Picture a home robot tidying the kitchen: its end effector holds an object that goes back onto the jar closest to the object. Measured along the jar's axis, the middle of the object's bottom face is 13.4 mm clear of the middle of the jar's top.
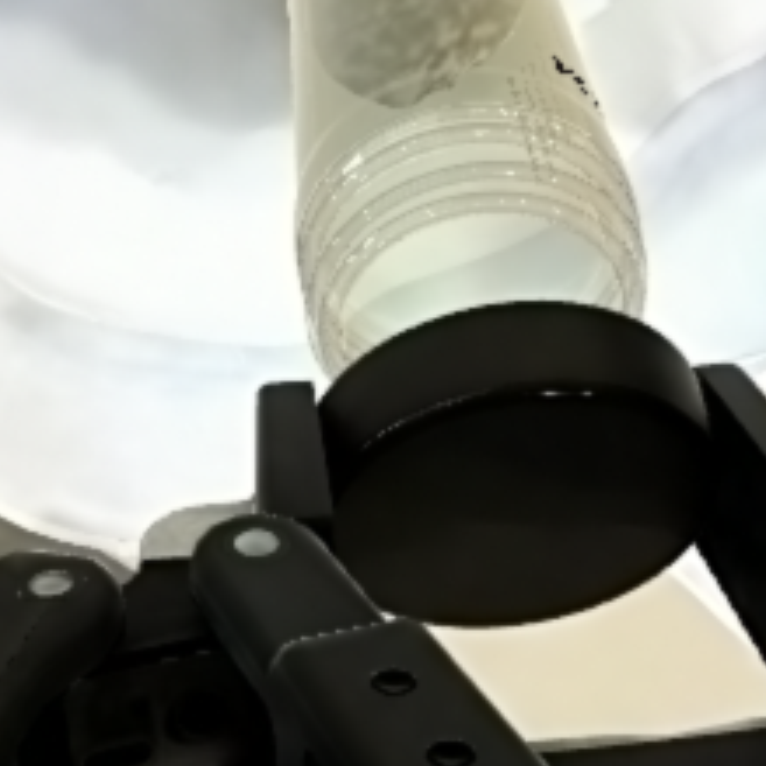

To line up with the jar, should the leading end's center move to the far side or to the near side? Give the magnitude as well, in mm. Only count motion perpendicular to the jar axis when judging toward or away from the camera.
Near side, 6.1 mm
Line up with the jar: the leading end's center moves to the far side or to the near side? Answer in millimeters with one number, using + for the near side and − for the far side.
+6.1
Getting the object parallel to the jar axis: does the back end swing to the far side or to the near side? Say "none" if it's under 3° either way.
Near side
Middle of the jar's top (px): (484, 331)
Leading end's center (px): (504, 439)
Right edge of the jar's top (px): (648, 301)
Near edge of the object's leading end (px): (480, 303)
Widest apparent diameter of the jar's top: 333 px
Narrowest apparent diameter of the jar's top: 245 px
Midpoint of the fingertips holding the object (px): (498, 436)
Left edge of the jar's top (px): (319, 361)
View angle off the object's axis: 52.6°
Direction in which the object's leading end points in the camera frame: [-0.02, -0.72, 0.69]
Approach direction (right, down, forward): [0.00, -0.66, 0.75]
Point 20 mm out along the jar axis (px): (504, 445)
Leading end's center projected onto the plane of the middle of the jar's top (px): (491, 365)
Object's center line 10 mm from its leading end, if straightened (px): (515, 500)
